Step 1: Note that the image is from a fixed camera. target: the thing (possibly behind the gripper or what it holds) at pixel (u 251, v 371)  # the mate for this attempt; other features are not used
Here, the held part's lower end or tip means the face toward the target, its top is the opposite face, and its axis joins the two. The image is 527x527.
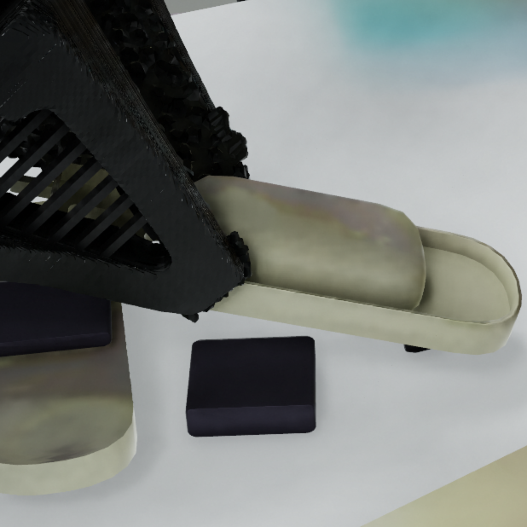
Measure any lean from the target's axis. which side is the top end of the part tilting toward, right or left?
right
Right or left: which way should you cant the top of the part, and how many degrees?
Left, 16 degrees
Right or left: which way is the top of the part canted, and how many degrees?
Right, 16 degrees
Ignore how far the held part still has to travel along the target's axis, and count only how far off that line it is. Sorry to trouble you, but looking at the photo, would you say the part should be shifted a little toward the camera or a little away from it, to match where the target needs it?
toward
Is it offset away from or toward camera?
Away
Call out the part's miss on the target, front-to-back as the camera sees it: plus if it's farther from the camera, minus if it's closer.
+7.1 mm
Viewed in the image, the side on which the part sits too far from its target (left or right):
Right
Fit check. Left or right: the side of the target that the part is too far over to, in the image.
Right
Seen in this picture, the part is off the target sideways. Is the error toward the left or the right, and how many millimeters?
Toward the right, 3.7 mm
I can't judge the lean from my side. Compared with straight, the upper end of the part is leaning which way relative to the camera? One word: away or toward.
toward
